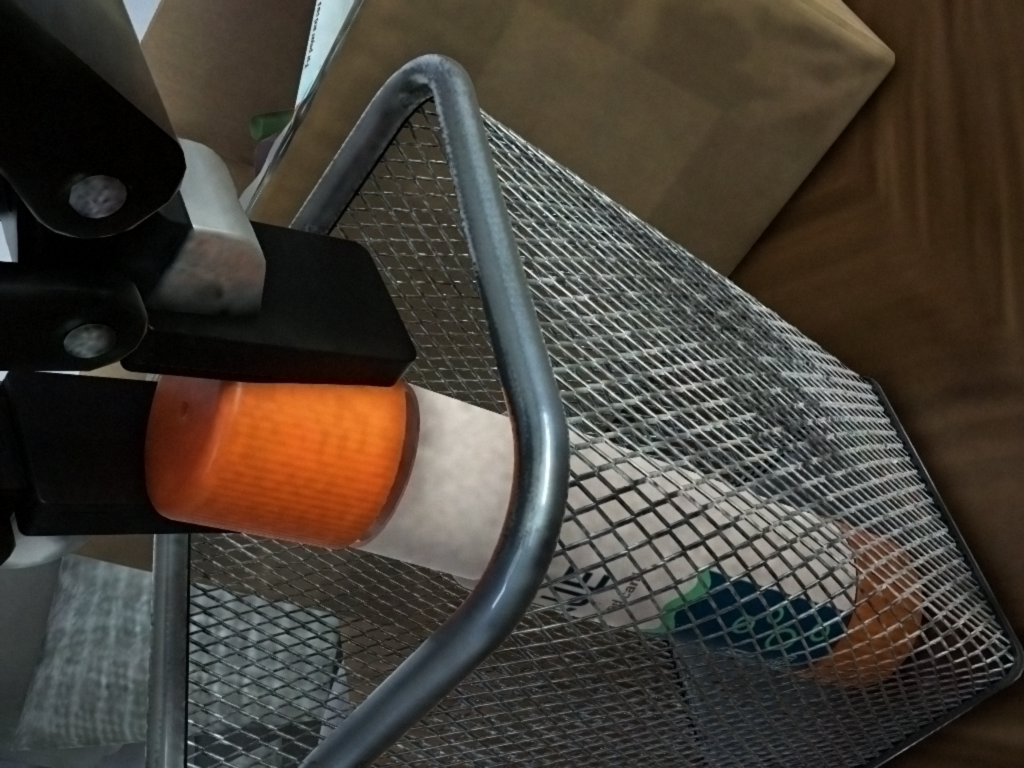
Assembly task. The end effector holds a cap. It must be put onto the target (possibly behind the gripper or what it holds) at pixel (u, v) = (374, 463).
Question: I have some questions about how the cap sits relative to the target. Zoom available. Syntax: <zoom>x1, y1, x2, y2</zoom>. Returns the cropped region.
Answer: <zoom>80, 250, 520, 690</zoom>
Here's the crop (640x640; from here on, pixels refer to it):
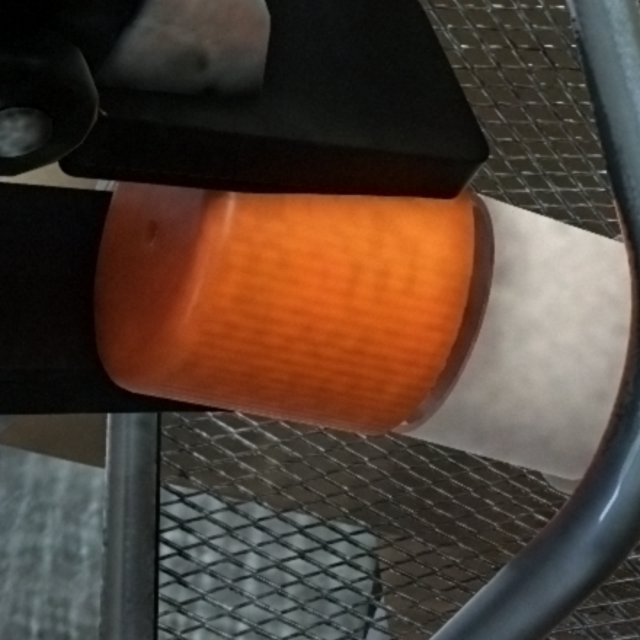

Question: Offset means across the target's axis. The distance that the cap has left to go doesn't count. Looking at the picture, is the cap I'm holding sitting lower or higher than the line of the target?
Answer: higher

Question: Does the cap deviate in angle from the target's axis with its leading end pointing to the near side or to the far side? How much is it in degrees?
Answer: far side, 4°

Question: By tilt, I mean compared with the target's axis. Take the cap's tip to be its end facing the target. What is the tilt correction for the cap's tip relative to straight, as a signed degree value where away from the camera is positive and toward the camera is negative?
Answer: -4°

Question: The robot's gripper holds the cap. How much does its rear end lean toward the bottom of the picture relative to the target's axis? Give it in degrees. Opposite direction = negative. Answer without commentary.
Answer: +3

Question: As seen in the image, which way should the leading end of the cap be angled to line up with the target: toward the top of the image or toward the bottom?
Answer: bottom
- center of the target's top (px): (429, 309)
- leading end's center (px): (397, 288)
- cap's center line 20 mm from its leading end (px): (197, 242)
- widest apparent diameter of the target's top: 251 px
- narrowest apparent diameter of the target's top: 102 px
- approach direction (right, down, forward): [0.82, 0.29, 0.49]
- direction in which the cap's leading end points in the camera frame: [0.80, 0.23, 0.56]
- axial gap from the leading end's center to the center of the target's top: 0.0038 m
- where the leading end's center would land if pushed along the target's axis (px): (432, 299)
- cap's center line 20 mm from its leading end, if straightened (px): (196, 228)
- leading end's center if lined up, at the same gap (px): (393, 299)
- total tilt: 6°
